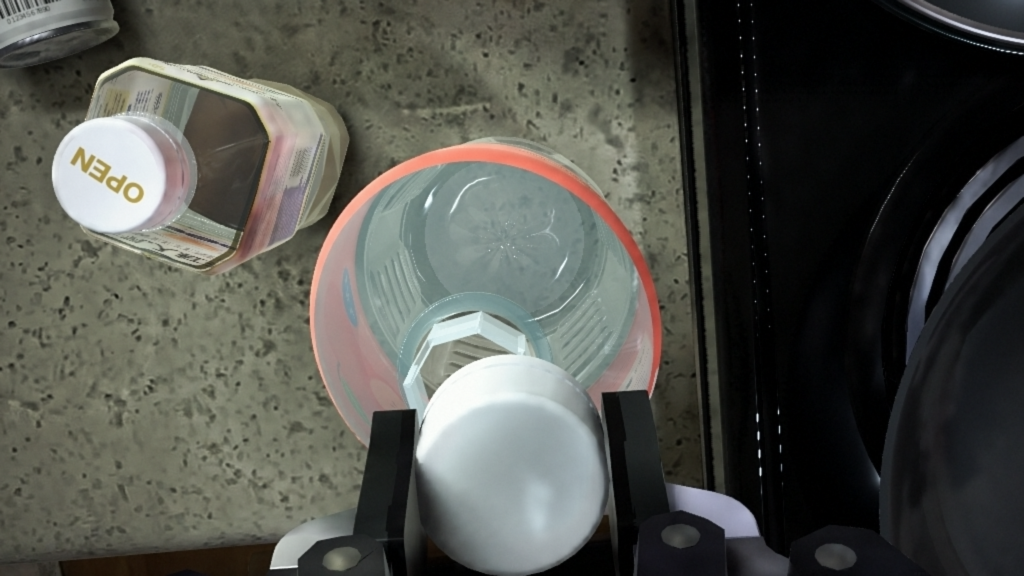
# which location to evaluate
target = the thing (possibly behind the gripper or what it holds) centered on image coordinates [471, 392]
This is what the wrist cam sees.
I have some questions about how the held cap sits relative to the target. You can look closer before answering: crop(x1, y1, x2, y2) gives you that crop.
crop(400, 230, 730, 560)
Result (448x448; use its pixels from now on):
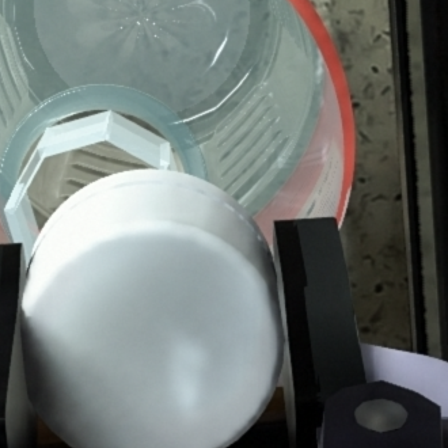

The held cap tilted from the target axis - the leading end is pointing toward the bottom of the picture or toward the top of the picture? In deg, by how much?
Up, 4 degrees

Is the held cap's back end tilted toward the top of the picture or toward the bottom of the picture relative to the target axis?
Down

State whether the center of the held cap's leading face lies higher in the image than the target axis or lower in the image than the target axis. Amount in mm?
Lower, 2.7 mm

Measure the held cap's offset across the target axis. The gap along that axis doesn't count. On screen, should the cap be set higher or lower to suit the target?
higher

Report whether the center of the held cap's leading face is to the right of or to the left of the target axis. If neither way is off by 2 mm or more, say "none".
Right

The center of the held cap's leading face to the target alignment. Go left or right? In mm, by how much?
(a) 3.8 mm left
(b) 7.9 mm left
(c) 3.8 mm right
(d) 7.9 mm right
b
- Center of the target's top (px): [96, 220]
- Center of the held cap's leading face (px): [151, 288]
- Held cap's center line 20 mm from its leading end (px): [147, 349]
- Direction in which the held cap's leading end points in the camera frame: [0.03, -0.21, 0.98]
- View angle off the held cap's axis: 20 degrees
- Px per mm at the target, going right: 7.2

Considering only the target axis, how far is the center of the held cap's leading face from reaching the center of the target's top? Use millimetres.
Unclear when looking along the axis: about 14 to 38 mm. A look from the side would settle it.
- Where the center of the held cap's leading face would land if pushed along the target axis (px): [153, 239]
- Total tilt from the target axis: 5 degrees
